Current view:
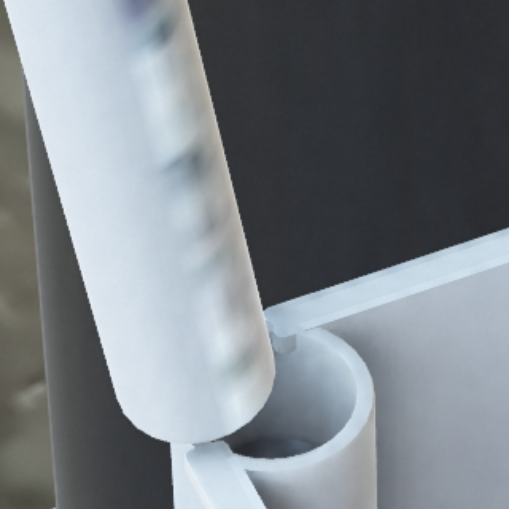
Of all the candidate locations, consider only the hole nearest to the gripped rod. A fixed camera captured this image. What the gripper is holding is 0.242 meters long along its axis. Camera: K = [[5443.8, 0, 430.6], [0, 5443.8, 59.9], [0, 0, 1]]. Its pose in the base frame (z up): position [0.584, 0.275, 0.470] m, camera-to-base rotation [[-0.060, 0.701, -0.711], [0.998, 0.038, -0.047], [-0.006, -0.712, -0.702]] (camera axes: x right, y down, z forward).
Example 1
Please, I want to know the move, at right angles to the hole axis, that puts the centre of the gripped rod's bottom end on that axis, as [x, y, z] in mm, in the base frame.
[-1.6, 6.5, 0.0]

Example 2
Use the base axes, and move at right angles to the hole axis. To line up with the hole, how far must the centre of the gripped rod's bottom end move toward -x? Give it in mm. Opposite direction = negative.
1.6

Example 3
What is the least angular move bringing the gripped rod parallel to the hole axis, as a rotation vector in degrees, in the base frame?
[-6, -7, 0]

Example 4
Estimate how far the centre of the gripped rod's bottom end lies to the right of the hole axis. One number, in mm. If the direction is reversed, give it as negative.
-6.6

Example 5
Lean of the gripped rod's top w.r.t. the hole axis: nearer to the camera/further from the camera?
nearer

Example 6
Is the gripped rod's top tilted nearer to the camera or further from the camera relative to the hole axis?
nearer

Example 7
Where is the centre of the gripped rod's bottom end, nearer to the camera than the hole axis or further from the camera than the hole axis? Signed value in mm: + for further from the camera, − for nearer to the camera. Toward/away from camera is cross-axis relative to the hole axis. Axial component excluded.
-0.8

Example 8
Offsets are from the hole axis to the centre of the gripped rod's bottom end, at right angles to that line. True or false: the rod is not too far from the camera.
True

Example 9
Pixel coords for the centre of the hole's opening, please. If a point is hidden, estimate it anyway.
(271, 393)

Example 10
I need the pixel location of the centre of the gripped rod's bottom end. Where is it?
(196, 379)

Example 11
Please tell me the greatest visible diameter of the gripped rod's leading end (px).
162 px

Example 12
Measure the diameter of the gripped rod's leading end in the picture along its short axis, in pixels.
129 px

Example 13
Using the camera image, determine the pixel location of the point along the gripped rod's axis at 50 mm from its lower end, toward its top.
(101, 20)

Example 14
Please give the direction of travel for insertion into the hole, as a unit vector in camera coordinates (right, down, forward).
[0.01, 0.71, 0.70]

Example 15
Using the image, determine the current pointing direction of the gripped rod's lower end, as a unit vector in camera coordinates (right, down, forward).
[0.12, 0.63, 0.77]

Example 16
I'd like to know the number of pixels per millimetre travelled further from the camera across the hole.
8.4

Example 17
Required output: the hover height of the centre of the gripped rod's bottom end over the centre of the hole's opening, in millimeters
3.3 mm

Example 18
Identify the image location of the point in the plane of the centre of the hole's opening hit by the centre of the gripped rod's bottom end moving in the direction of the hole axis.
(197, 404)
